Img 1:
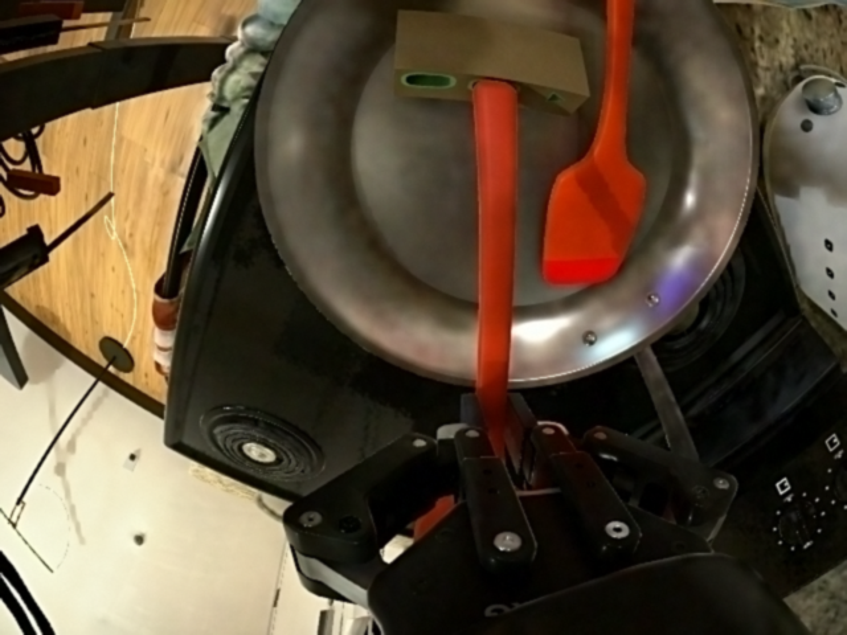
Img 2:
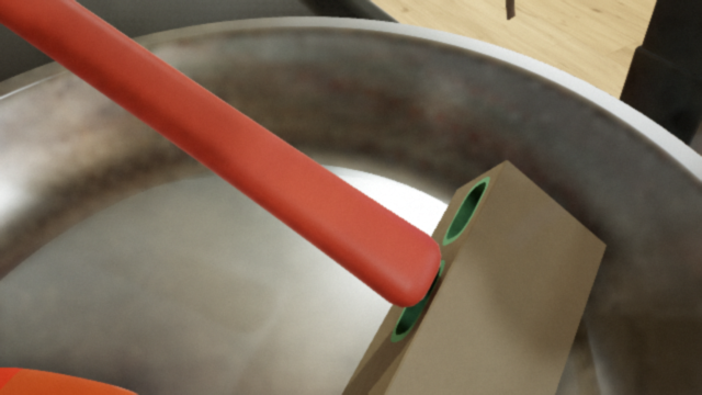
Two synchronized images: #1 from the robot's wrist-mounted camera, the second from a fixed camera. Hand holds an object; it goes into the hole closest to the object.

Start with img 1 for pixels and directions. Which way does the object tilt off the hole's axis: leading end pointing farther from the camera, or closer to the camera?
Closer

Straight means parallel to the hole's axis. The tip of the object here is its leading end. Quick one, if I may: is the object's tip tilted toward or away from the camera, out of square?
Toward

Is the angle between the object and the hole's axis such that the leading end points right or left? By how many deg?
Right, 1°

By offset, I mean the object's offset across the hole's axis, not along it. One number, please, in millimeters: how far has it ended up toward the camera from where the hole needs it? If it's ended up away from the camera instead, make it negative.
+7.5 mm

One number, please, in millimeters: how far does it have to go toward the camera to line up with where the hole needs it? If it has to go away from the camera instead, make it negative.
-7.5 mm
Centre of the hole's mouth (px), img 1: (494, 87)
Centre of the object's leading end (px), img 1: (494, 82)
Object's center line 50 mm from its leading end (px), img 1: (497, 184)
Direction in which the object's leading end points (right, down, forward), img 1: [0.01, -0.99, -0.15]
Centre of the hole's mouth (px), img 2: (418, 299)
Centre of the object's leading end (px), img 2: (430, 282)
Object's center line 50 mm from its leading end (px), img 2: (260, 164)
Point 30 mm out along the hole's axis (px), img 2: (326, 226)
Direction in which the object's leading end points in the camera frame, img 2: [0.82, 0.57, 0.04]
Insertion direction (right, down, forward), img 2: [0.77, 0.62, 0.13]
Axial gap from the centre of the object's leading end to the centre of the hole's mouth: 2.3 mm
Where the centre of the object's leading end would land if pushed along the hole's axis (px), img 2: (437, 287)
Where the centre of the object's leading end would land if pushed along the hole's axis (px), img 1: (494, 79)

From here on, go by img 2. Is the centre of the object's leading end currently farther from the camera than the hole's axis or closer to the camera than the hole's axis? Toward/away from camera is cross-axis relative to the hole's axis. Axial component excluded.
Closer

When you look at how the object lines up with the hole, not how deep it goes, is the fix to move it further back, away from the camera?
Yes
